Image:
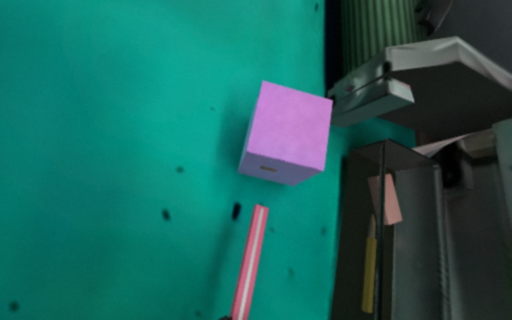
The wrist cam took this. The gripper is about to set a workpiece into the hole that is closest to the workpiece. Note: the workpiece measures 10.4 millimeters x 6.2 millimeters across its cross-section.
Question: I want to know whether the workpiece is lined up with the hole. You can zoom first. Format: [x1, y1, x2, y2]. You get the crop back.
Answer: [190, 130, 320, 260]
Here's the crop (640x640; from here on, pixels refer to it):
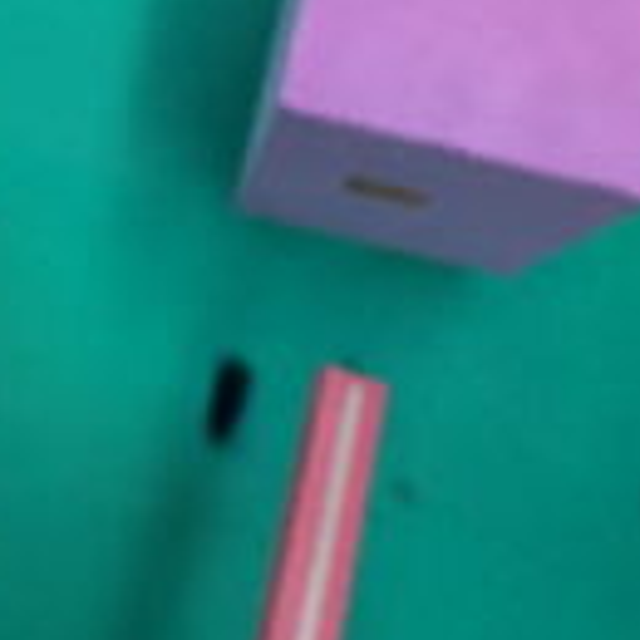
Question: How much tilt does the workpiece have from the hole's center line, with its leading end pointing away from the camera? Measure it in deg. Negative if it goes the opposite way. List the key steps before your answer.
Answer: If it were straight, the workpiece would be seen about 83° from end-on
It's seen about 70° from end-on
Its rear end leans 83 - 70 = 13° toward the camera, so its leading end points away from the camera
Final answer: 13
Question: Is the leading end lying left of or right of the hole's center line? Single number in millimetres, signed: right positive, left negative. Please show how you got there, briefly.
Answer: Leading end at (352, 378), hole at (385, 192)
Gap along the axis ≈ 30.0 mm
Pushed straight in, it lands at (388, 192)
Its miss has a component of 3.4 px right
Scale that way ≈ 6.27 px/mm
Offset = 3.4 / 6.27 = 0.5 mm
Final answer: 0.5
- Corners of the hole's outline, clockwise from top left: (354, 177), (425, 195), (414, 205), (345, 188)
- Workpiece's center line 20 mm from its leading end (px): (325, 509)
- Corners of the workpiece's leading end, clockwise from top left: (314, 373), (327, 362), (390, 383), (375, 393)
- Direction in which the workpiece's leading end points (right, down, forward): [0.20, -0.84, 0.51]
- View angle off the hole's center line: 74 degrees
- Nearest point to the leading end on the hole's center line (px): (348, 378)
